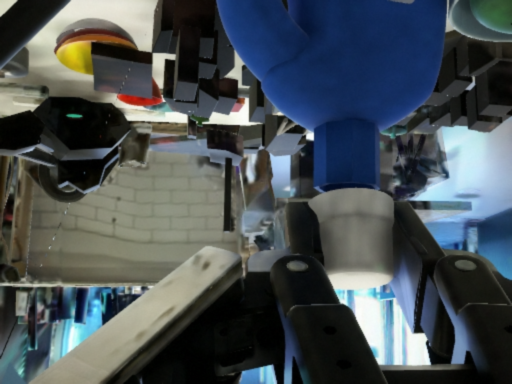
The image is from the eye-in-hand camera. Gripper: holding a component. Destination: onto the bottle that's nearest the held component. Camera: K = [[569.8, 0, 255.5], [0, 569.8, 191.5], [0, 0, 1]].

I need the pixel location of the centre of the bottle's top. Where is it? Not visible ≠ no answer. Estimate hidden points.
(346, 188)

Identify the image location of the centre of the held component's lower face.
(349, 205)

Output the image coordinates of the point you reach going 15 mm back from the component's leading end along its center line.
(352, 253)

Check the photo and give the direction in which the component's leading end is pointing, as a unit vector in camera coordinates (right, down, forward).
[0.01, -0.91, 0.40]

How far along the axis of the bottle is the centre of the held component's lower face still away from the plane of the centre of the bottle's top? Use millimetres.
5.9 mm

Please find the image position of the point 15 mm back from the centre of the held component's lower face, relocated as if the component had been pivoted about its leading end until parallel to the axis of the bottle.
(349, 256)

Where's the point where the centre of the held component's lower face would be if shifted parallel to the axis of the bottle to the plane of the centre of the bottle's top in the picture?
(349, 185)

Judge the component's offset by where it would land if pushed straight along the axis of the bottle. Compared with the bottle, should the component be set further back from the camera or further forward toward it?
Further back

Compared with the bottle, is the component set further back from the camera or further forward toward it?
Further forward

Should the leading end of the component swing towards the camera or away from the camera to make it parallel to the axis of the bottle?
towards

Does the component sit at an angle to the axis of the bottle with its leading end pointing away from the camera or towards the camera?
away

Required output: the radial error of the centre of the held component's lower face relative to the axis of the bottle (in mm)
4.7
